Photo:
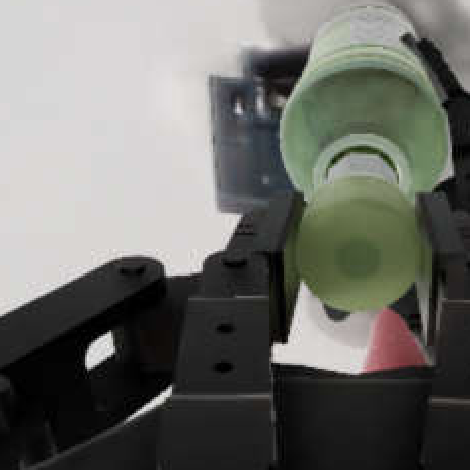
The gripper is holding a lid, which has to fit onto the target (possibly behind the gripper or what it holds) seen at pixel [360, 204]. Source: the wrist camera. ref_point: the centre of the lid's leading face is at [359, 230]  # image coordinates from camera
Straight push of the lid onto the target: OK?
No. Tilt the lid's rear end 8° away from the camera, pivoting on its leading end. Shift the lid 11 mm away from the camera. Then slide it straight on.
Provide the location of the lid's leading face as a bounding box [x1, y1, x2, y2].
[301, 174, 417, 281]
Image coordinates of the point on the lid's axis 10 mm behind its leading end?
[358, 245]
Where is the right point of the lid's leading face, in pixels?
[417, 231]
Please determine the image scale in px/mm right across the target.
3.2
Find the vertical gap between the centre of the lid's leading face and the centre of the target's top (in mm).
37
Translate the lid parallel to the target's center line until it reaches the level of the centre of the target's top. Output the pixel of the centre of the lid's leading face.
[362, 170]
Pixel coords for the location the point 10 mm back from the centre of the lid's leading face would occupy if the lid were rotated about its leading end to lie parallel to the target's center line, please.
[358, 250]
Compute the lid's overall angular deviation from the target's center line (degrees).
8
